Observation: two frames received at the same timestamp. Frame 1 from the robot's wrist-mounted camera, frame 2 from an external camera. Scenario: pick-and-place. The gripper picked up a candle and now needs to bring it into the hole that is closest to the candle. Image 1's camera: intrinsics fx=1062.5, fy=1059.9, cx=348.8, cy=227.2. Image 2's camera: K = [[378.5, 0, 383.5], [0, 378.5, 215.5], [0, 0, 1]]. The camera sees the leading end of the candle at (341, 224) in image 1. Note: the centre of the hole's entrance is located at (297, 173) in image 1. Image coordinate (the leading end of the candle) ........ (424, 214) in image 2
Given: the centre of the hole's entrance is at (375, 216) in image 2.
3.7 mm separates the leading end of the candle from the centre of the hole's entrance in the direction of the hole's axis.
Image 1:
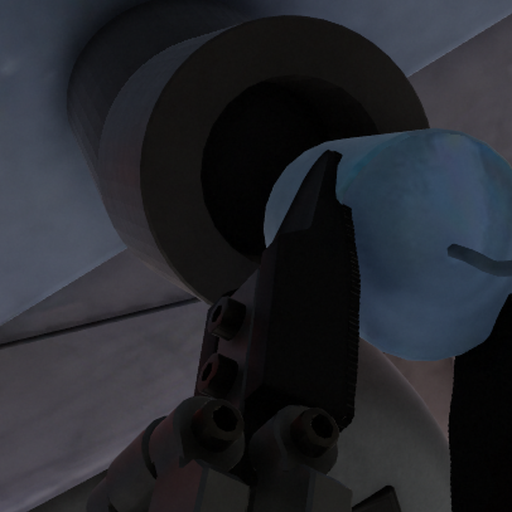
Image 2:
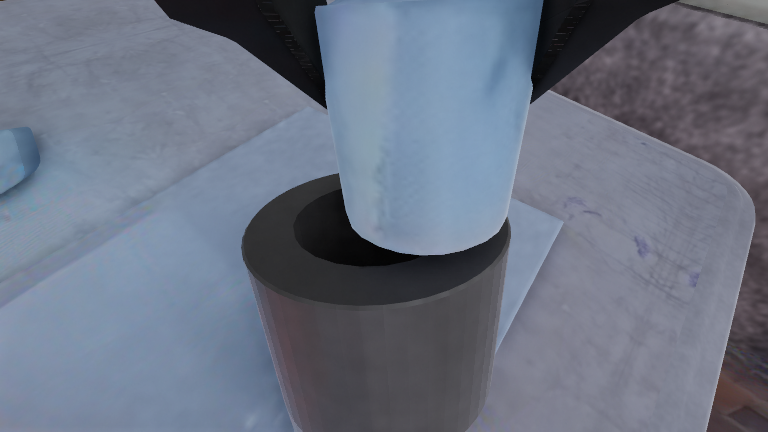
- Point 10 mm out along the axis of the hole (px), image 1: (315, 175)
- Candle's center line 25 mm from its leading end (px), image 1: (396, 236)
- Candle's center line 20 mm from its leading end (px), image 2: (425, 123)
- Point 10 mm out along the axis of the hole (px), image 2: (372, 178)
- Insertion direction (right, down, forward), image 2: [0.05, 0.87, 0.49]
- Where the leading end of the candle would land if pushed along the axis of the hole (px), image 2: (424, 228)
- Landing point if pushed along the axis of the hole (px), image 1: (334, 222)

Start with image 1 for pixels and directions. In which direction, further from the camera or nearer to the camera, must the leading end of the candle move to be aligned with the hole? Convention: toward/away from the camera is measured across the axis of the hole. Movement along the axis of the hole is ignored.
Nearer

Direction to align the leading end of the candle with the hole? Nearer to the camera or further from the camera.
Nearer

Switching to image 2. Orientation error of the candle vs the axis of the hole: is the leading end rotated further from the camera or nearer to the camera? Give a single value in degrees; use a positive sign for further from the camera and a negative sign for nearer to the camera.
0
